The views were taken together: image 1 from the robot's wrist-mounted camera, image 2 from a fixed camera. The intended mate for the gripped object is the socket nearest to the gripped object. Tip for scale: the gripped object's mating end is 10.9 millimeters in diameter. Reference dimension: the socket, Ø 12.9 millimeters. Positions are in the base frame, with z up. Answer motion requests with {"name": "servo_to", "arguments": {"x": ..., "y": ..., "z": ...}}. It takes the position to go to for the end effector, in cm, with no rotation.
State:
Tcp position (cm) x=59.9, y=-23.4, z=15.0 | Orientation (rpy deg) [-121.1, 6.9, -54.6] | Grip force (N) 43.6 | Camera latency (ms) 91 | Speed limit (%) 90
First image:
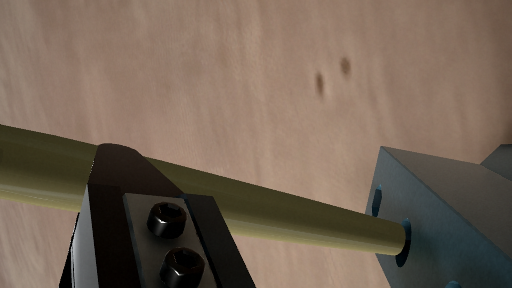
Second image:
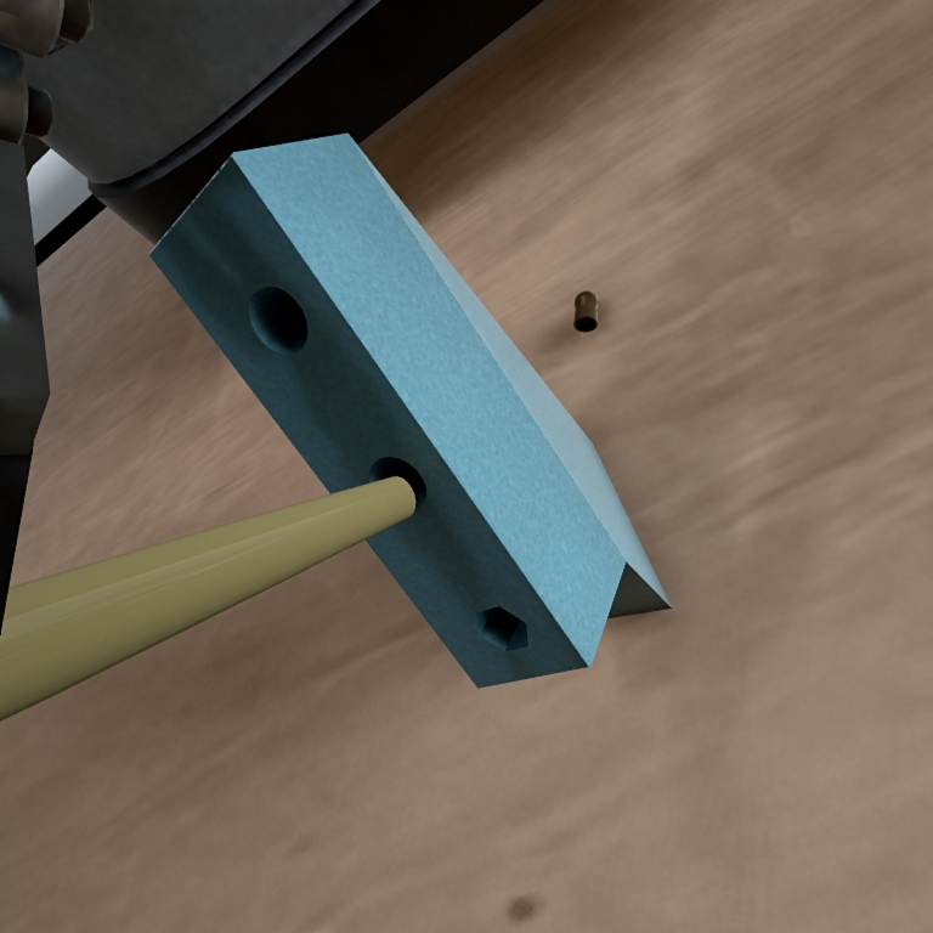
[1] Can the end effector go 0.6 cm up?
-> {"name": "servo_to", "arguments": {"x": 59.9, "y": -23.4, "z": 15.6}}
